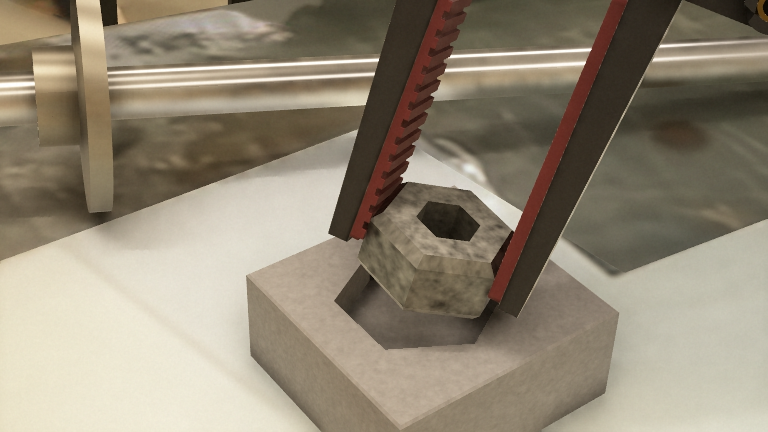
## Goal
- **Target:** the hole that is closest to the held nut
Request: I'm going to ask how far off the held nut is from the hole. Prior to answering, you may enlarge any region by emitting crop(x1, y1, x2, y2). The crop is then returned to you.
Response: crop(250, 72, 610, 432)
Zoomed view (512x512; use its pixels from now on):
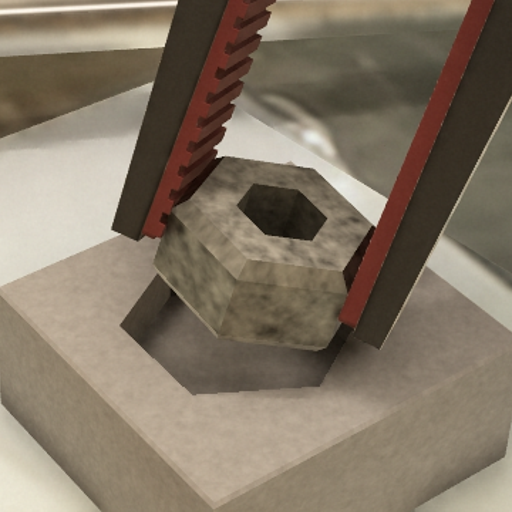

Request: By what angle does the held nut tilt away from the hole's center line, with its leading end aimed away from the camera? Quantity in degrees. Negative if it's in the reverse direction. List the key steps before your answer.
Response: Leading end at (255, 286)
10 mm back along its center line: (272, 239)
If it were straight, that would be at (258, 238)
The difference has a component of 1.3 px further from the camera
At about 3.96 px/mm, that's 1.3 / 3.96 = 0.3 mm
Its back end leans asin(0.3 / 10) = 2° that way, so its leading end points nearer to the camera
Answer: -2

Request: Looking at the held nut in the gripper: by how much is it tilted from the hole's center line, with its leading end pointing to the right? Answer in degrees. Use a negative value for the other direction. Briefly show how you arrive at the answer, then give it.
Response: Leading end at (255, 286)
10 mm back along its center line: (272, 239)
If it were straight, that would be at (258, 238)
The difference has a component of 14.5 px to the right
At about 6.37 px/mm, that's 14.5 / 6.37 = 2.3 mm
Its back end leans asin(2.3 / 10) = 13° that way, so its leading end points to the left
Answer: -13

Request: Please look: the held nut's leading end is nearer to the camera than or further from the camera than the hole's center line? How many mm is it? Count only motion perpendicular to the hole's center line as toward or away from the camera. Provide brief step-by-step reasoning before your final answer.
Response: Leading end at (255, 286), hole at (242, 317)
Gap along the axis ≈ 7.9 mm
Pushed straight in, it lands at (253, 324)
Its miss has a component of 5.7 px nearer to the camera
Scale that way ≈ 4.03 px/mm
Offset = 5.7 / 4.03 = 1.4 mm
Answer: 1.4 mm nearer

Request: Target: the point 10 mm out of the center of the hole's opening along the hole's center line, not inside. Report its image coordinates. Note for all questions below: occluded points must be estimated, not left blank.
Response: (244, 270)

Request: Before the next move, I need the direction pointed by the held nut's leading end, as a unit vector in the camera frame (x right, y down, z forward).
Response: [-0.25, 0.78, 0.57]
